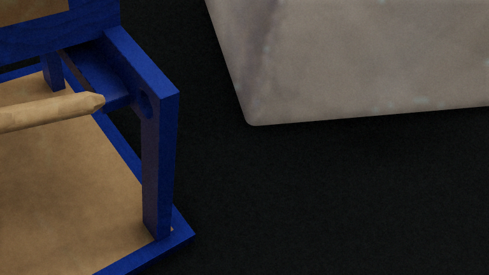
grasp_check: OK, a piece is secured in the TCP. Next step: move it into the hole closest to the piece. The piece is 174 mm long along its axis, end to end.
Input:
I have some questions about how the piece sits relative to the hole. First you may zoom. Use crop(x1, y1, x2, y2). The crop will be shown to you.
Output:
crop(40, 0, 200, 160)
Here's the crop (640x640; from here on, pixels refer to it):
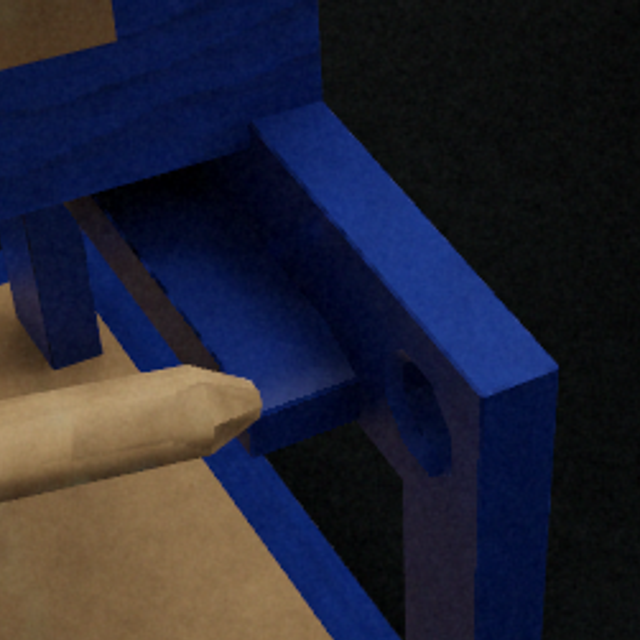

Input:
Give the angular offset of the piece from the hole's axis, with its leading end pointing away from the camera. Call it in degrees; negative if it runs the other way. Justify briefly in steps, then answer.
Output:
If it were straight, the piece would be seen about 74° from end-on
It's seen about 65° from end-on
Its tail end leans 74 - 65 = 9° closer to the camera, so its leading end points farther from the camera
So: 9

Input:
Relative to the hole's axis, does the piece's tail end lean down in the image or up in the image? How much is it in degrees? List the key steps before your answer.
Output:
Leading end at (254, 399)
20 mm back along its center line: (31, 445)
If it were straight, that would be at (32, 481)
The difference has a component of 32.7 px up in the image
At about 12.29 px/mm, that's 32.7 / 12.29 = 2.7 mm
Its tail end leans asin(2.7 / 20) = 8° that way, so its leading end points down in the image
So: up, 8°

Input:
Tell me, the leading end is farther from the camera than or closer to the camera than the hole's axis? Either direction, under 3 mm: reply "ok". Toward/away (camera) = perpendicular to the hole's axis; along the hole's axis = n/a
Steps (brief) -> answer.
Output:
Leading end at (254, 399), hole at (418, 413)
Gap along the axis ≈ 12.1 mm
Pushed straight in, it lands at (376, 354)
Its miss has a component of 15.7 px farther from the camera
Scale that way ≈ 3.74 px/mm
Offset = 15.7 / 3.74 = 4.2 mm
So: farther
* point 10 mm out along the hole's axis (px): (317, 453)
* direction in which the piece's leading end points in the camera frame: [0.73, -0.24, 0.64]
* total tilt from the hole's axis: 13°
